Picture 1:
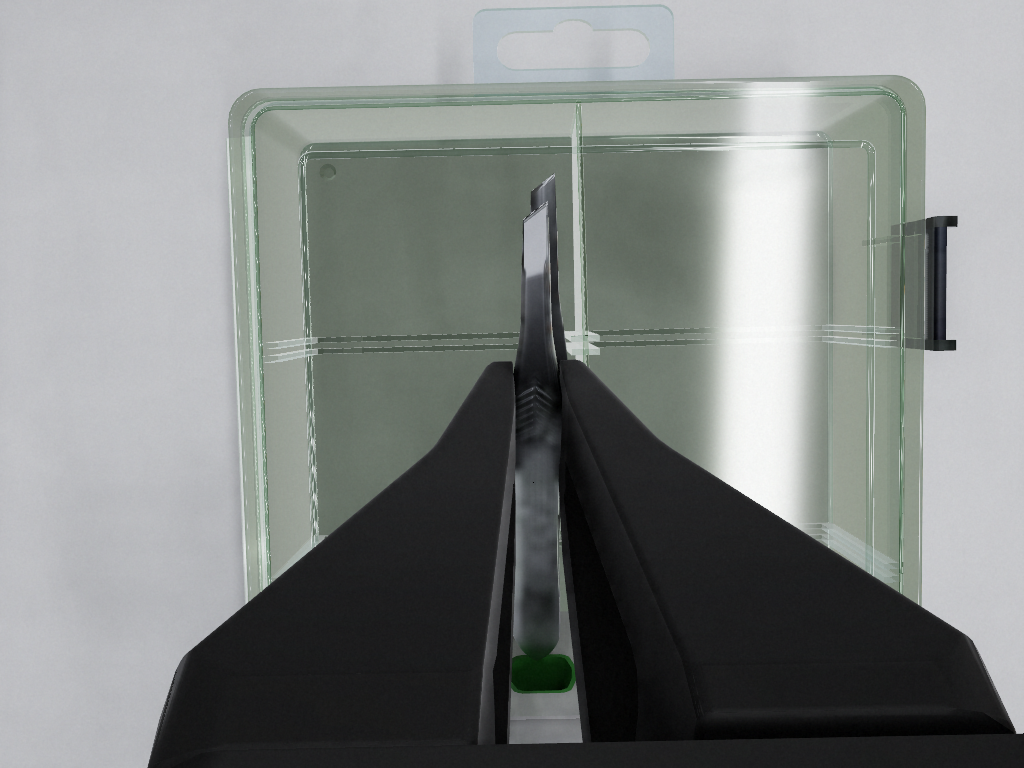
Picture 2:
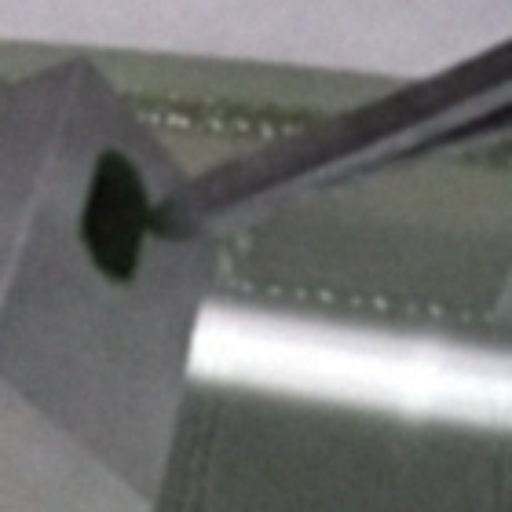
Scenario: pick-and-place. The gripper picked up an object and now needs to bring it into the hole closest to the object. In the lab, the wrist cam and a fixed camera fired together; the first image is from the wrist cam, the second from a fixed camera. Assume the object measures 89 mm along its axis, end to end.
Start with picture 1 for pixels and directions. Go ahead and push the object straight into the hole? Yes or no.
No. Tilt the object's rear end 5° farther from the camera, pivoting on its leading end. Move the object 0.25 cm closer to the camera. Then guide it straight in.
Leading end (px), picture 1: [536, 656]
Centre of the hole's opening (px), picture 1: [540, 673]
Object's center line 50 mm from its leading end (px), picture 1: [537, 441]
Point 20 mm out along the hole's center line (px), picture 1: [541, 590]
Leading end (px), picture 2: [148, 224]
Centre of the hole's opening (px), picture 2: [116, 214]
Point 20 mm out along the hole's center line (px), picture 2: [341, 147]
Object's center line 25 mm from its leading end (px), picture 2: [424, 120]
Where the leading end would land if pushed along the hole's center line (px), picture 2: [135, 228]
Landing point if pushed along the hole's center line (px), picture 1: [536, 661]
